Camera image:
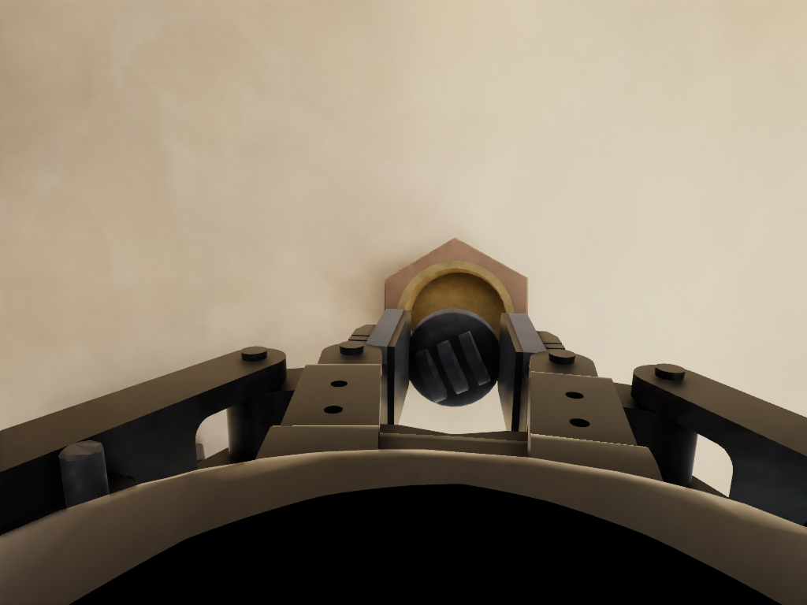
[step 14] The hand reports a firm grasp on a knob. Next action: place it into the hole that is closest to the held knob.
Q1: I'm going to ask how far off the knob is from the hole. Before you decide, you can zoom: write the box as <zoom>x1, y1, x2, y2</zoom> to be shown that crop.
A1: <zoom>290, 160, 610, 480</zoom>
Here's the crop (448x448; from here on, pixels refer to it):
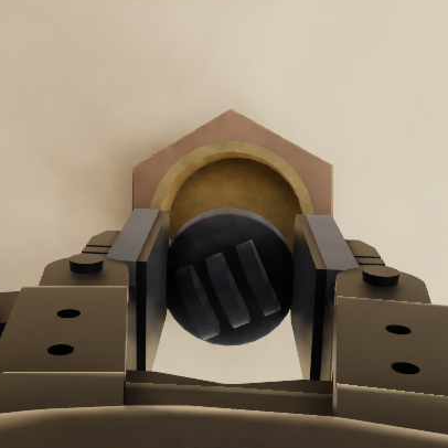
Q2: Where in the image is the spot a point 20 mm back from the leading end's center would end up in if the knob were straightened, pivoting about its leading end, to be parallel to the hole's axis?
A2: (218, 275)
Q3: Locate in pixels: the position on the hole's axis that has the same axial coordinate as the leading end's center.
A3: (228, 223)
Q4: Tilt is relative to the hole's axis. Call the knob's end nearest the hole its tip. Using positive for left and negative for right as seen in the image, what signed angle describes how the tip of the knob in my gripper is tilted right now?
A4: 5°
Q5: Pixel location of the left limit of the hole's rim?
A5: (158, 223)
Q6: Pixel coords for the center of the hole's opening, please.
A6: (229, 223)
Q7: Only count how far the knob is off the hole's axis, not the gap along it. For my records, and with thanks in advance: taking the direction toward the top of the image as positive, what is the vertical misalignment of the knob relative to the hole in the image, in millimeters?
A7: -9.8 mm
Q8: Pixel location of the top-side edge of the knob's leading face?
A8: (228, 206)
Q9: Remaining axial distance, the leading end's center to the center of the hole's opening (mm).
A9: Hard to tell when looking along the axis: about 0 to 12 mm. A side view would help.
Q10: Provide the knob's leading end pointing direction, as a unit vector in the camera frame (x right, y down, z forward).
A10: [0.10, -0.17, 0.98]
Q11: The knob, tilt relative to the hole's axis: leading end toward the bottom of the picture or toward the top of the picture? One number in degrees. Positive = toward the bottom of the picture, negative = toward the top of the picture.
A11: -12
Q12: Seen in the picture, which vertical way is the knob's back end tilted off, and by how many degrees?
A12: Down, 12°
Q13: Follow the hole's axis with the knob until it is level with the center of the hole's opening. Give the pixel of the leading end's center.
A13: (230, 269)
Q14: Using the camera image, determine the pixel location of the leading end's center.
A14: (228, 270)
